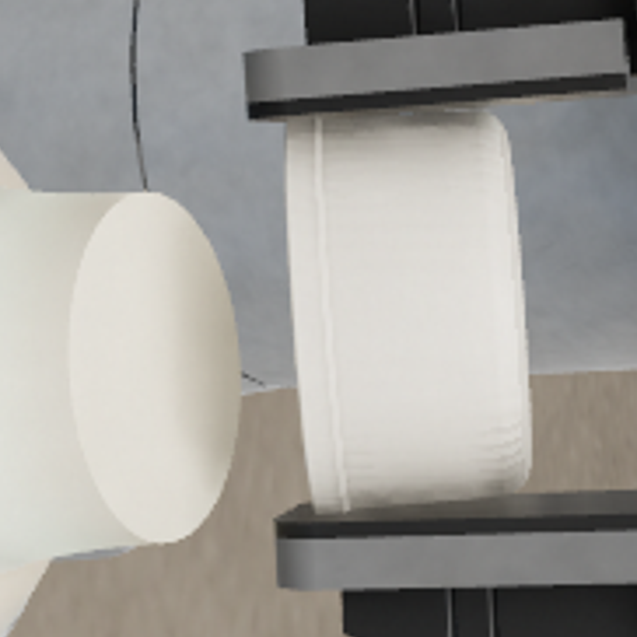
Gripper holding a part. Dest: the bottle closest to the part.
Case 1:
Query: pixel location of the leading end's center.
[301, 316]

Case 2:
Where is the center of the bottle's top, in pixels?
[159, 367]

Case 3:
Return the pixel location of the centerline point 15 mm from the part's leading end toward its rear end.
[450, 305]

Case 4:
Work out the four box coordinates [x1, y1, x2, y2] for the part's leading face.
[284, 118, 318, 516]

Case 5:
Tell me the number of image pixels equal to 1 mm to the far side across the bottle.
5.0

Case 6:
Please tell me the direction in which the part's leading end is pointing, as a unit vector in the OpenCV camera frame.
[-0.99, 0.07, 0.07]

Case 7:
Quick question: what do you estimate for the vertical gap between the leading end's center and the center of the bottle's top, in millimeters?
10

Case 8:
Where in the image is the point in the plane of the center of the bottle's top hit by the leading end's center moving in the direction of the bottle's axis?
[218, 322]

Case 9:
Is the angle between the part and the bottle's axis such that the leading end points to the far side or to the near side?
near side

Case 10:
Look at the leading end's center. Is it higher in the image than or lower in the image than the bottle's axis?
higher

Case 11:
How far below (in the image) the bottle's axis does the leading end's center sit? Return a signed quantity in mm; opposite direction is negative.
-4

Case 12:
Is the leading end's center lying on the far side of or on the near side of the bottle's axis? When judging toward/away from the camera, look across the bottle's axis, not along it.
far side

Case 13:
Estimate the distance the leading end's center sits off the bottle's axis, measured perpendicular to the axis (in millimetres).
14
